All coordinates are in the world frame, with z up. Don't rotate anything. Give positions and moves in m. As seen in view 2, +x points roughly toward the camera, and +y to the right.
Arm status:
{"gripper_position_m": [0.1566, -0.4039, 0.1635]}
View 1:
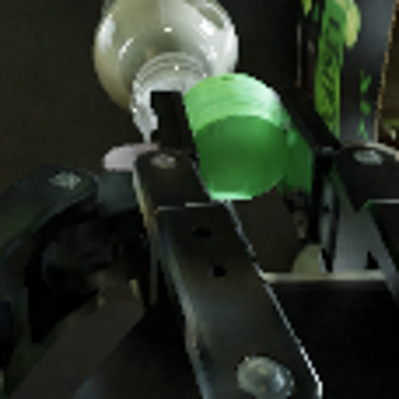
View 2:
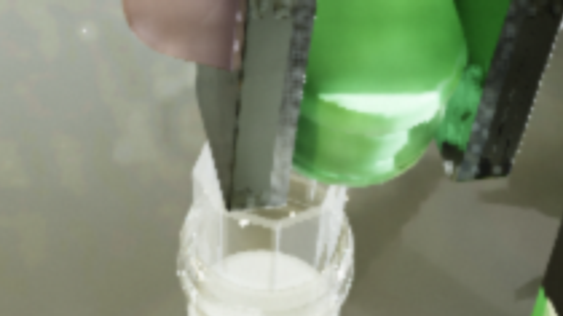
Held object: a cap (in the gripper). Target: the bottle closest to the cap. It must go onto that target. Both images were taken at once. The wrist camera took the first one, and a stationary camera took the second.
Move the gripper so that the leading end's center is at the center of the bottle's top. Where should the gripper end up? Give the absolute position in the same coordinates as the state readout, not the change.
[0.1642, -0.4130, 0.1588]
